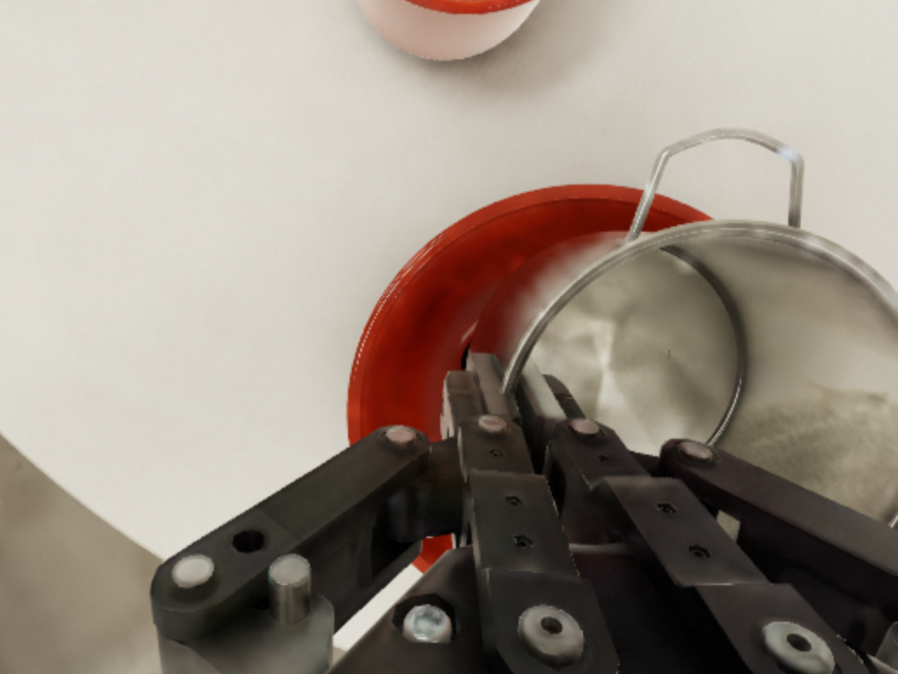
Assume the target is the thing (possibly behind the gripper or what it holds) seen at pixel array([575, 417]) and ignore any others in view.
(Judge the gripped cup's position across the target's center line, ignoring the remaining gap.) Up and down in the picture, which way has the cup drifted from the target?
Up
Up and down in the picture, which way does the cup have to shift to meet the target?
Down
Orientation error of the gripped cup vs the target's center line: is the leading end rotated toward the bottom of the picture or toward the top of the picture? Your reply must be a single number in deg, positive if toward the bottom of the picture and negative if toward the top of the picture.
-1
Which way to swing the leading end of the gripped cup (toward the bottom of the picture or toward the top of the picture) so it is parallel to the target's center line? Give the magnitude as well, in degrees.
Down, 1°
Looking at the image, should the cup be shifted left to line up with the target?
Yes
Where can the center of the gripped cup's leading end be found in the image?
[603, 370]
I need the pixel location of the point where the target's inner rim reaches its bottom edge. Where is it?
[564, 617]
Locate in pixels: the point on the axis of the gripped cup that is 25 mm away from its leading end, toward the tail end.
[635, 390]
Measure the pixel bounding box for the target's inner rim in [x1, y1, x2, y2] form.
[360, 199, 802, 615]
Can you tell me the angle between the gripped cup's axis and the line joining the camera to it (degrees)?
24°
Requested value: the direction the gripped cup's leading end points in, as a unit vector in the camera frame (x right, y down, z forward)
[0.05, -0.16, 0.99]
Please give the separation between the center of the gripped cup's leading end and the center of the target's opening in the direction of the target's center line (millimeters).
14.4 mm
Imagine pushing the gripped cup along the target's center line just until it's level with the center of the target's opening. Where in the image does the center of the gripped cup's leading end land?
[589, 361]
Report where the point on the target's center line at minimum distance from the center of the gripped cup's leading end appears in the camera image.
[588, 430]
